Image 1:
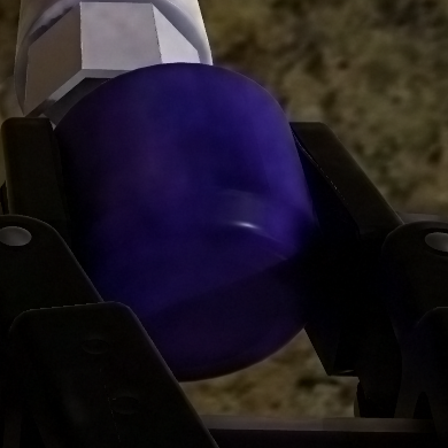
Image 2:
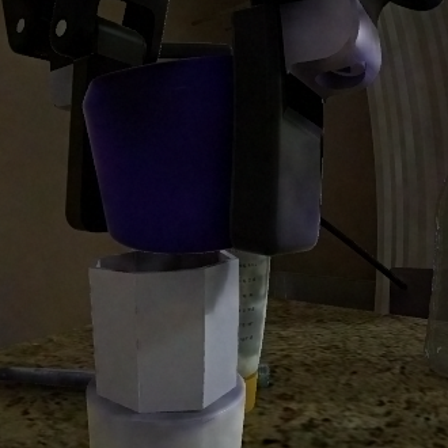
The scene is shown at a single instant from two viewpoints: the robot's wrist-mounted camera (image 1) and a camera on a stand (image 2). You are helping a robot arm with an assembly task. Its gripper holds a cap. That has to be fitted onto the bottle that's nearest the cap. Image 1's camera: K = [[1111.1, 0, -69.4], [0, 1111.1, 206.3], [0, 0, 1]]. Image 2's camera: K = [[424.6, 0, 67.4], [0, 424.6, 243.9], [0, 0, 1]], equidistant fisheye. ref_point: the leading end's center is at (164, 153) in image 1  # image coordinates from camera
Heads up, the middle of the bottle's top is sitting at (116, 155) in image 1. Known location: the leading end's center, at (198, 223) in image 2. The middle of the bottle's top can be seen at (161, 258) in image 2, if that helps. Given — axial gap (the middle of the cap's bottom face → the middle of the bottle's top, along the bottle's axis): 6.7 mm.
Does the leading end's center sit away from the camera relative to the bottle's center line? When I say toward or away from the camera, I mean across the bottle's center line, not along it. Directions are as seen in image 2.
no
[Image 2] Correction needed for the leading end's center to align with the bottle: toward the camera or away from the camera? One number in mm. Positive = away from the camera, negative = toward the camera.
1
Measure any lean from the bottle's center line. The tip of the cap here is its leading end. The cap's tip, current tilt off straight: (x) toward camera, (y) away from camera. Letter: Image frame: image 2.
y
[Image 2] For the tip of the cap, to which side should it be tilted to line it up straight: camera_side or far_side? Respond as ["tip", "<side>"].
["tip", "camera_side"]
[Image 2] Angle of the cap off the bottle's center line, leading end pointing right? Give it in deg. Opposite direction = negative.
4
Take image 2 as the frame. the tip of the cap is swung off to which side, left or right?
right
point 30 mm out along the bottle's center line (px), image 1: (124, 264)
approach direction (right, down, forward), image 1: [0.10, -0.53, 0.84]
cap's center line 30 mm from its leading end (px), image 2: (176, 71)
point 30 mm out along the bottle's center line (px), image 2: (151, 111)
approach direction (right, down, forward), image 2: [0.08, 0.99, 0.11]
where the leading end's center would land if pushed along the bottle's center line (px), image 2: (200, 257)
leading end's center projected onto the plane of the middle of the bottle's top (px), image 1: (161, 132)
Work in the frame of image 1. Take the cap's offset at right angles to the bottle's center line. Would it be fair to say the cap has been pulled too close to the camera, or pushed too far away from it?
pulled
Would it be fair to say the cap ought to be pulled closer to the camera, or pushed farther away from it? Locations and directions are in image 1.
pushed
